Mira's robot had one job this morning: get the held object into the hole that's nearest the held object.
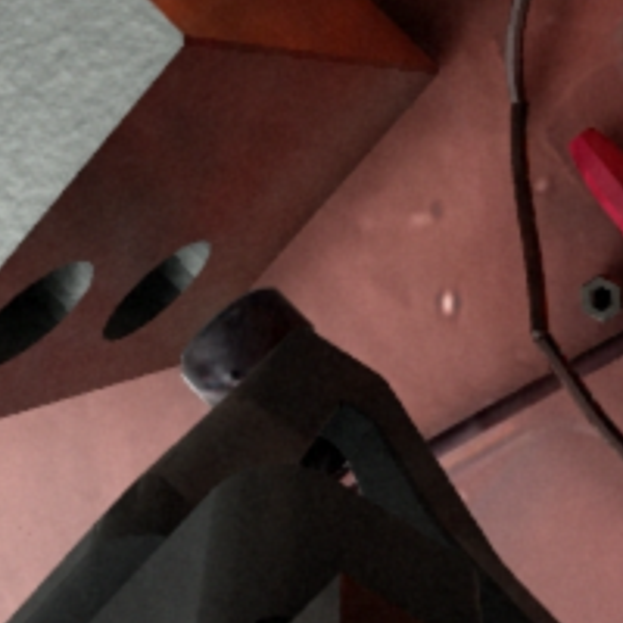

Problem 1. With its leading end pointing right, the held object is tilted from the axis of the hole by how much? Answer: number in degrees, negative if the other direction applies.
0
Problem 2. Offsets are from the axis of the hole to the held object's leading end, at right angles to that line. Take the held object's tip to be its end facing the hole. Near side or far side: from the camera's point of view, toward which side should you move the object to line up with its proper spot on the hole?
Far side
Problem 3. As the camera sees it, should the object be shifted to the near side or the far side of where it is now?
the far side
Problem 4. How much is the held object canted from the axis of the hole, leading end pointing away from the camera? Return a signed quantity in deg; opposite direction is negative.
0
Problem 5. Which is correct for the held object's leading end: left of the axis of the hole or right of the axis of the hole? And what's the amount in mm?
3.4 mm right
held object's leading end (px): (222,324)
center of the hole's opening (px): (157,291)
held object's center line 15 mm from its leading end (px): (299,410)
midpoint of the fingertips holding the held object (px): (307,404)
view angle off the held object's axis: 76°
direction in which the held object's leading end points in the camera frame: [-0.68, -0.68, 0.28]
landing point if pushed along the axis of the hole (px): (163,259)
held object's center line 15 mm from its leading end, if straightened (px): (299,410)
